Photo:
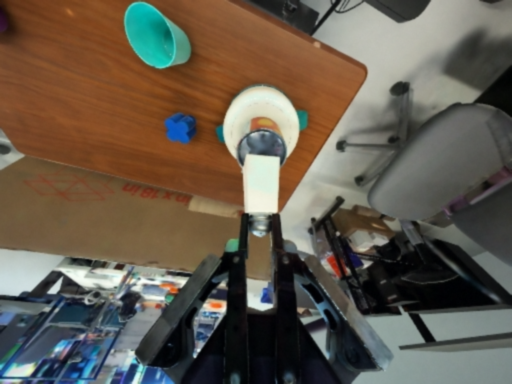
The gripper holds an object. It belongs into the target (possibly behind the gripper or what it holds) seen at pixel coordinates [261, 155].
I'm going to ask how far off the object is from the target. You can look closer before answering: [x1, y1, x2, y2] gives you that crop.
[190, 80, 390, 280]
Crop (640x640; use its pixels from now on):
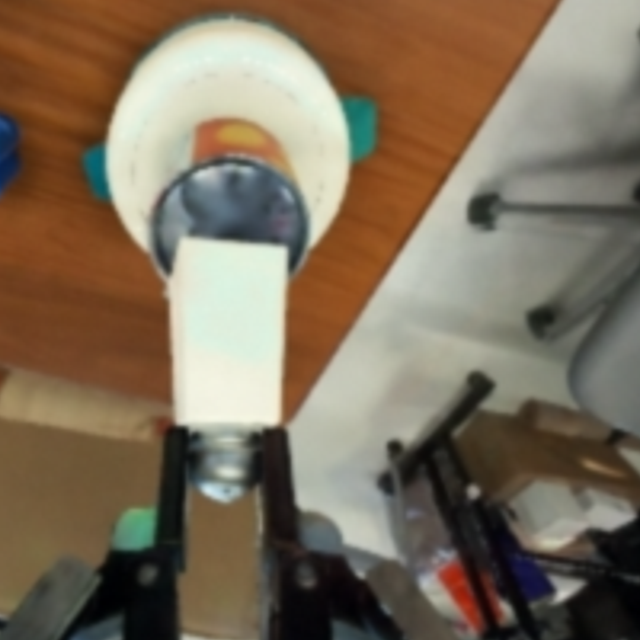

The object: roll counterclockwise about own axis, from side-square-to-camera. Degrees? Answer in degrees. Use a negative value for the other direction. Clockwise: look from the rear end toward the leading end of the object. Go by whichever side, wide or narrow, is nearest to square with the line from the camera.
-12

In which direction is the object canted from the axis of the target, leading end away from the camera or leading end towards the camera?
towards

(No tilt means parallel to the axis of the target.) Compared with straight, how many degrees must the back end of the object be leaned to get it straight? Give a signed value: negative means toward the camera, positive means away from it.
-35°

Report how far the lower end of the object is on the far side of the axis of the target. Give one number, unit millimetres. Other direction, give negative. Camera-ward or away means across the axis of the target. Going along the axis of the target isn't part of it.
-3

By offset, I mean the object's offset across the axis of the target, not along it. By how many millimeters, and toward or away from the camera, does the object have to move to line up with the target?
3 mm away from the camera.

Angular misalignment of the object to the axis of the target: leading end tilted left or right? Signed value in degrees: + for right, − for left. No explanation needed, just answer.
2

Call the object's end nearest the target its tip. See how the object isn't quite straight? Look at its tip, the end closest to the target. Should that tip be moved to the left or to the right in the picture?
Left

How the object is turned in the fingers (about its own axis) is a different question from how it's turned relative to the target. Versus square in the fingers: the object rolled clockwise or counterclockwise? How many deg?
clockwise, 10°

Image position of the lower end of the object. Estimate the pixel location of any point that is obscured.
[224, 264]

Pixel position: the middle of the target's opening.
[228, 240]

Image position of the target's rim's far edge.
[231, 302]

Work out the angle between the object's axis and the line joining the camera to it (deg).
63°

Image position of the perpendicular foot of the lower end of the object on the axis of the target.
[230, 271]

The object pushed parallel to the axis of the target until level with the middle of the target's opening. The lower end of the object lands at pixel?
[223, 234]

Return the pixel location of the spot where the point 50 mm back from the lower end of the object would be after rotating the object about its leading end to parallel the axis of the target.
[227, 354]
